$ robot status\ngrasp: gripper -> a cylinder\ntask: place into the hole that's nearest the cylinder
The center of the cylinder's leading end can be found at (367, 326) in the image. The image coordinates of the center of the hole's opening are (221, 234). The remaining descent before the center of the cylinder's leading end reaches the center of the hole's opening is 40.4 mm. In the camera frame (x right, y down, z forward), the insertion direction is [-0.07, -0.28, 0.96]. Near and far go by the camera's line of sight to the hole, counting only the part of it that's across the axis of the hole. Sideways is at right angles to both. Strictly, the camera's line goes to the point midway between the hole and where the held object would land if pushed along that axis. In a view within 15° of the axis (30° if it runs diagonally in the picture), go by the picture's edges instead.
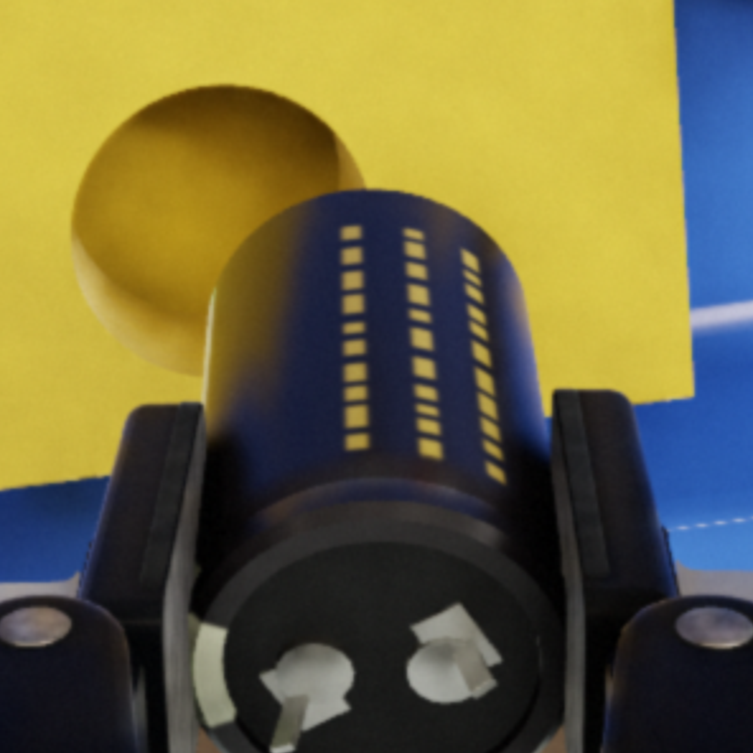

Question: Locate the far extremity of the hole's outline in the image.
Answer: (279, 365)
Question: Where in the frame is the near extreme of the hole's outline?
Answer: (161, 97)
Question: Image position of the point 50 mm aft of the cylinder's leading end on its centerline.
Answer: (379, 656)
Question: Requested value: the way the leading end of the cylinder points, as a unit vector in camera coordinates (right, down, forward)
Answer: [0.05, -0.50, 0.86]
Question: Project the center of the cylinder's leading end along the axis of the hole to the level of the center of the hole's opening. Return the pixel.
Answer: (313, 222)
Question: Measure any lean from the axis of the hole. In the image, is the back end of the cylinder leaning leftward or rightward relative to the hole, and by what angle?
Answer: Leftward, 12°
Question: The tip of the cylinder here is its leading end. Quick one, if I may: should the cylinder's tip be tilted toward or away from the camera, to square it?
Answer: Away
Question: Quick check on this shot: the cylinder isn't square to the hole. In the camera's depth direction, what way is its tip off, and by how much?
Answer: Toward the camera, 10°
